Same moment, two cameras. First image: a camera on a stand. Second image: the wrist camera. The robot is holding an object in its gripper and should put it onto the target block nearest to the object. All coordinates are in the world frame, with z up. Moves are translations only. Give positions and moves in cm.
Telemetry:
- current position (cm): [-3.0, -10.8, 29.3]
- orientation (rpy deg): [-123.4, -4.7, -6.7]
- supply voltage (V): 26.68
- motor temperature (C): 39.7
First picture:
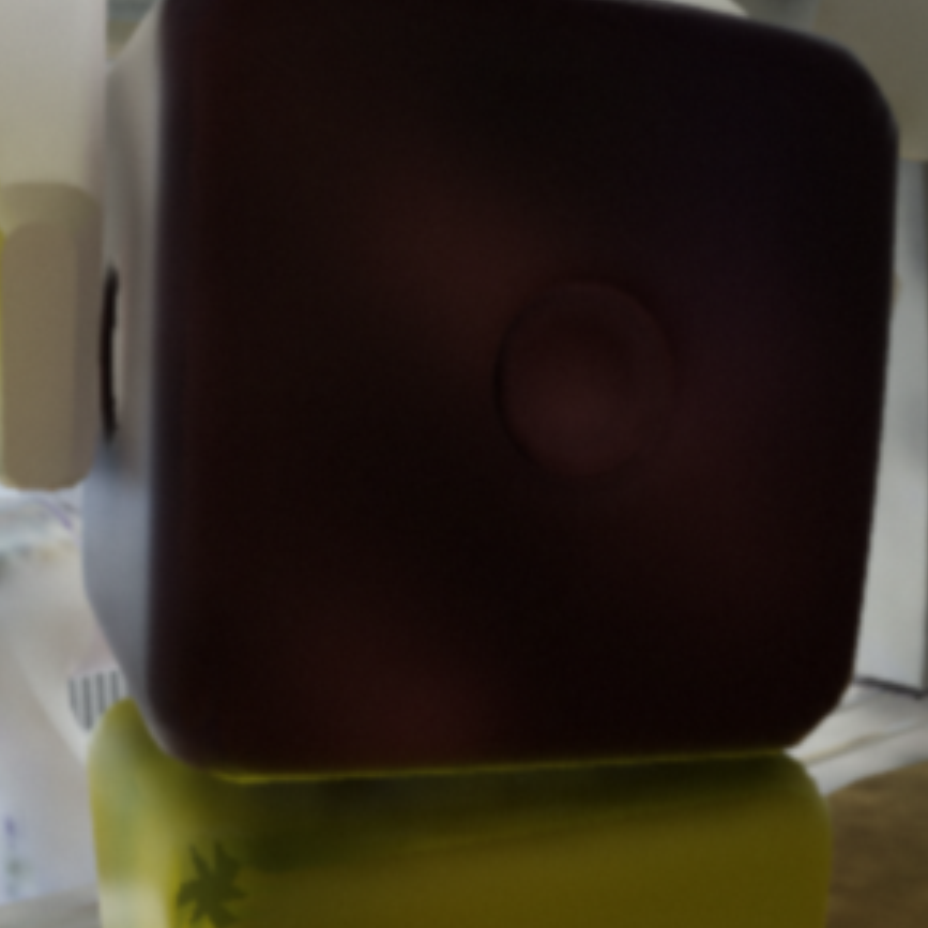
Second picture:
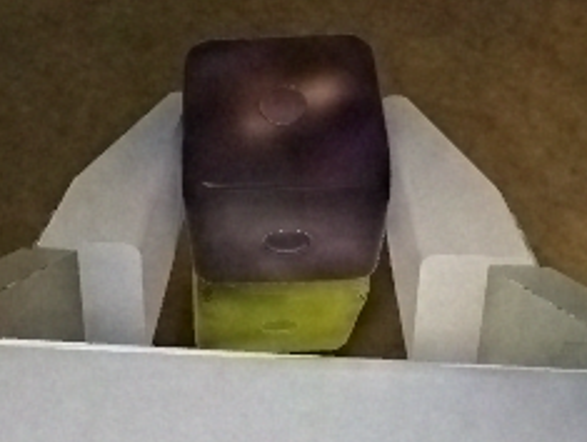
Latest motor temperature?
39.7 C
